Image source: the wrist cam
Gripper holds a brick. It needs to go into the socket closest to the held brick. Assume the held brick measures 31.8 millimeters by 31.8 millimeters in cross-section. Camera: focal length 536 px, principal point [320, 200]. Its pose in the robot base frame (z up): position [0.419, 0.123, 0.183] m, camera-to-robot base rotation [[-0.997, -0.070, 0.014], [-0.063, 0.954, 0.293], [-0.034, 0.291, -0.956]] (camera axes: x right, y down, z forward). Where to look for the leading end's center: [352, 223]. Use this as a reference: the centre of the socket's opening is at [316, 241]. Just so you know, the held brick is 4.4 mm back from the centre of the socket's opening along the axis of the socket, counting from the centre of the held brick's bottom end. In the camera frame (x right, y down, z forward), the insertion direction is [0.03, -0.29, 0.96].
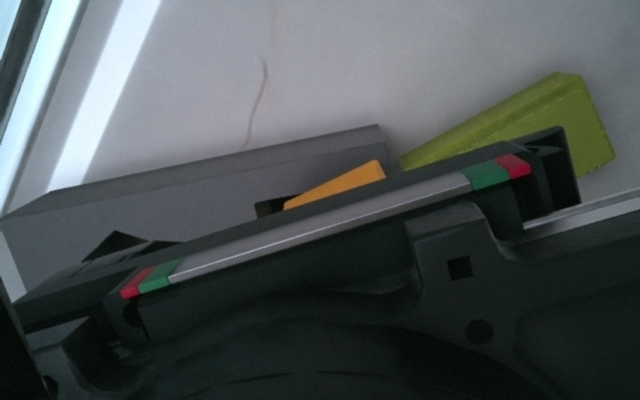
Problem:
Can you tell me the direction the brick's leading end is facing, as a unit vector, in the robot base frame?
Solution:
[0.04, -0.11, -0.99]

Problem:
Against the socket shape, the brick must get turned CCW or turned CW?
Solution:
CW

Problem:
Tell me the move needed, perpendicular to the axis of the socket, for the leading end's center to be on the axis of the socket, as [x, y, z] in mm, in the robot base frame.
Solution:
[10.9, 8.8, 0.0]

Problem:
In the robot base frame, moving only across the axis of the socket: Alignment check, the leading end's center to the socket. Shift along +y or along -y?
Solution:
+y

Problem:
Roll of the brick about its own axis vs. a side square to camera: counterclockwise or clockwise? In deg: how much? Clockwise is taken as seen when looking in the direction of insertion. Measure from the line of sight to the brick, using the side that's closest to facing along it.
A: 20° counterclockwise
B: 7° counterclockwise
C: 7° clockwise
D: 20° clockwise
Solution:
A

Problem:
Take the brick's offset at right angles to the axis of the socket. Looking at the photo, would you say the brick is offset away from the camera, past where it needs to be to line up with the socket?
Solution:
No

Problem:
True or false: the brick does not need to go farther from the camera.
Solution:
False

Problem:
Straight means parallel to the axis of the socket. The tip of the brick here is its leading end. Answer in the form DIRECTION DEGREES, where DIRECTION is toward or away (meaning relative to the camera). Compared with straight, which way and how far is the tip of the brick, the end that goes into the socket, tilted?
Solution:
toward 7

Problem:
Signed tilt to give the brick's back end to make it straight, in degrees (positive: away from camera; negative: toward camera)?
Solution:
-7°

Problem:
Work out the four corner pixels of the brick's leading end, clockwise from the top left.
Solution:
[283, 203], [376, 158], [418, 242], [329, 281]

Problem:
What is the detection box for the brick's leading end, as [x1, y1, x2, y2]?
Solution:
[283, 158, 418, 281]

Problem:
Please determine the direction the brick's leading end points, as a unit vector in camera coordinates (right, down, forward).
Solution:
[0.01, -0.40, 0.92]

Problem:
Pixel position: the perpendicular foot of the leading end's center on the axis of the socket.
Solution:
[315, 246]

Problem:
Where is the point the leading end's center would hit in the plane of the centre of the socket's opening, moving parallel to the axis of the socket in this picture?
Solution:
[351, 218]
